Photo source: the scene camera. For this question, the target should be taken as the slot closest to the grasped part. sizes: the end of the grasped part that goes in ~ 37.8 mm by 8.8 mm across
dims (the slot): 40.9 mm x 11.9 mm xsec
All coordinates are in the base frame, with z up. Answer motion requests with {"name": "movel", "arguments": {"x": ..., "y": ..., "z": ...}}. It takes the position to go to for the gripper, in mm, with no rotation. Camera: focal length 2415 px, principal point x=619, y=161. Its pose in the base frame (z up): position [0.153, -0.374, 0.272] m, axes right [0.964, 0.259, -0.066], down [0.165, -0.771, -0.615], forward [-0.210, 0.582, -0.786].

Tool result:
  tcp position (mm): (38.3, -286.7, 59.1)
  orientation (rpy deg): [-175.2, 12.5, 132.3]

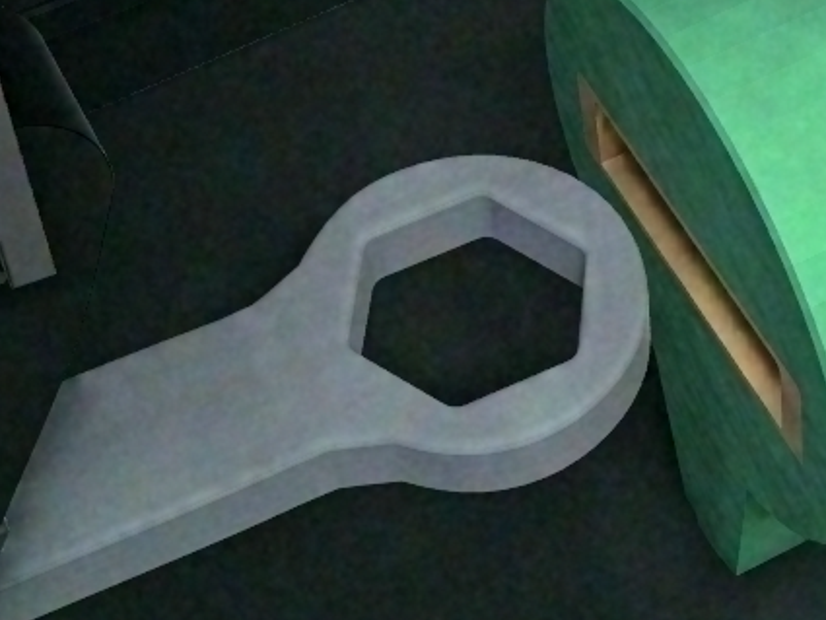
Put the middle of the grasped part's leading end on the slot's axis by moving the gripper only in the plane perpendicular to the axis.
{"name": "movel", "arguments": {"x": 41.5, "y": -290.2, "z": 59.5}}
